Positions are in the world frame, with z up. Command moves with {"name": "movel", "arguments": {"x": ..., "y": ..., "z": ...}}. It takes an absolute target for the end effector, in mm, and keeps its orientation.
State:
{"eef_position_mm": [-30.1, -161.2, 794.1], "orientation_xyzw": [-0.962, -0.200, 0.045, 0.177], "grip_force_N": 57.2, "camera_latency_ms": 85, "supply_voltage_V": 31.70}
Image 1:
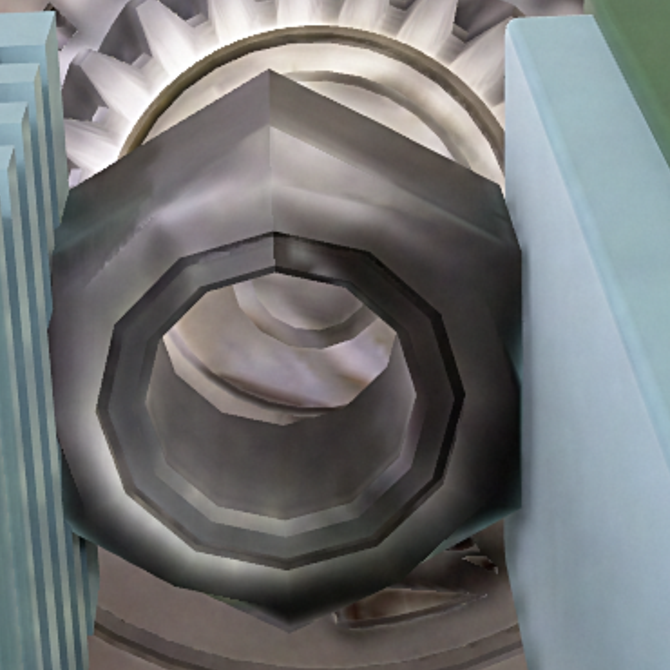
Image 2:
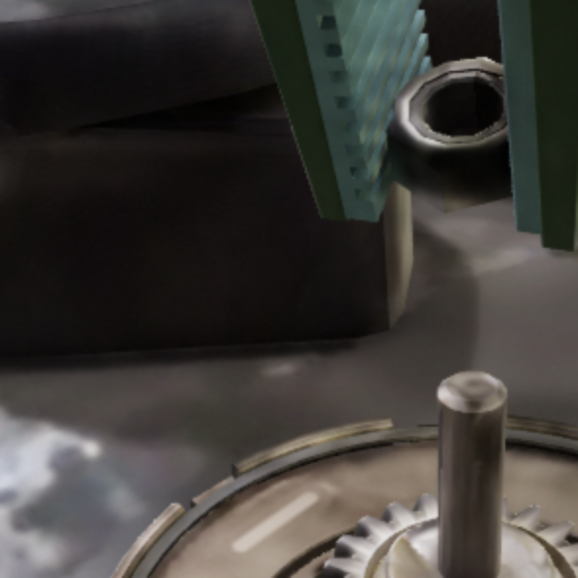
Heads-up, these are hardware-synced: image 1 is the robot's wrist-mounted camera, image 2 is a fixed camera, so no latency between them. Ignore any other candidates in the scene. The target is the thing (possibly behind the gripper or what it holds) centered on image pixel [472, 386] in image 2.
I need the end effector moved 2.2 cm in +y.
{"name": "movel", "arguments": {"x": -30.1, "y": -139.2, "z": 794.1}}
